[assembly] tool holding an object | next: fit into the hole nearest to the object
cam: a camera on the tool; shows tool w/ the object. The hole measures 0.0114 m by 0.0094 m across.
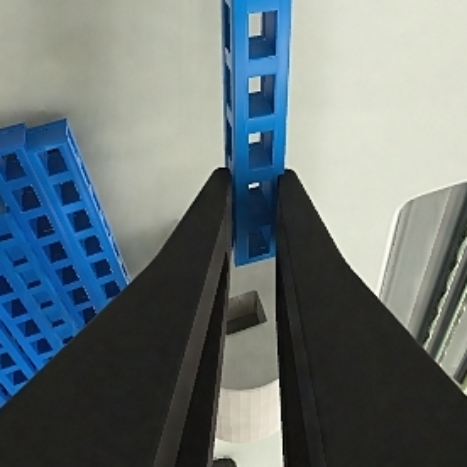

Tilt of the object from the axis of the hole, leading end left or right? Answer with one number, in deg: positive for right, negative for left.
0
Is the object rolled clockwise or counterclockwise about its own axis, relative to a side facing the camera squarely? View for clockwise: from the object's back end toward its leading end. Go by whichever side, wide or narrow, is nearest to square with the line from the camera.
counterclockwise
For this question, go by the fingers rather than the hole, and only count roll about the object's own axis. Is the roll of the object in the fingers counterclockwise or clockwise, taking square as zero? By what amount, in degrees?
19° counterclockwise
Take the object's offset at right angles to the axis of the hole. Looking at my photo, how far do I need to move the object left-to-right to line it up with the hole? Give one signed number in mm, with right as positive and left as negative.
-2.9 mm
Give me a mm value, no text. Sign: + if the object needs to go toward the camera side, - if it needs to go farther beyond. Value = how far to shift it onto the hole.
-7.5
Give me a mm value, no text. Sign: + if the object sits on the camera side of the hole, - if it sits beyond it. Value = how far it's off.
7.5
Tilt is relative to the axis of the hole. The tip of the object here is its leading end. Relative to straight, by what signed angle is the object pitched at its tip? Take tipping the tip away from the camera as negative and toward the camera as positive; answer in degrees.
+8°
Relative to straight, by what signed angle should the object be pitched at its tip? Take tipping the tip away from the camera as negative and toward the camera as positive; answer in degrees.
-8°
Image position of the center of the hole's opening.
[241, 311]
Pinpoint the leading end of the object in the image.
[253, 247]
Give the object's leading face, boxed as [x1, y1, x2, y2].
[226, 228, 281, 268]
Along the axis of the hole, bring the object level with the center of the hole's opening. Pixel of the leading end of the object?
[253, 340]
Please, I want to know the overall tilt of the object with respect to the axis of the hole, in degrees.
8
